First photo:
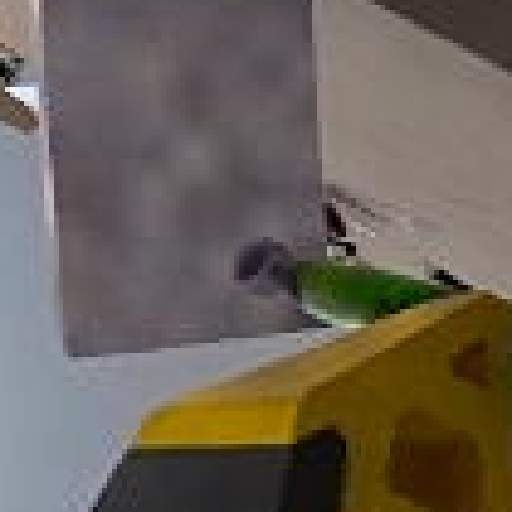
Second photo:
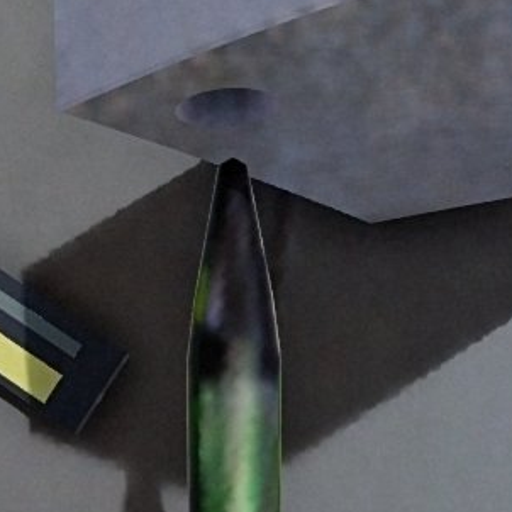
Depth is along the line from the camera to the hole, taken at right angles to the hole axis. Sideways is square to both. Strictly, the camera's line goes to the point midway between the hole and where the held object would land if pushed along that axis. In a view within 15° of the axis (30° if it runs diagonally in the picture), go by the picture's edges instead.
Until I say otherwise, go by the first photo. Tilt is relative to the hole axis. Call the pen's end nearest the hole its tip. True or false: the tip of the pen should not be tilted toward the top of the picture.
False

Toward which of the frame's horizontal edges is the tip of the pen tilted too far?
Toward the bottom edge

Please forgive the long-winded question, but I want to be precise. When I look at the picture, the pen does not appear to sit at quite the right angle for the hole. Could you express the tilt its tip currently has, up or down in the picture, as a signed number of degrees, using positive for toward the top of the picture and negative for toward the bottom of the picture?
-5.1°

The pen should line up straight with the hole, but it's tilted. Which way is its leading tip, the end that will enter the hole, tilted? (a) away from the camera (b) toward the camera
b
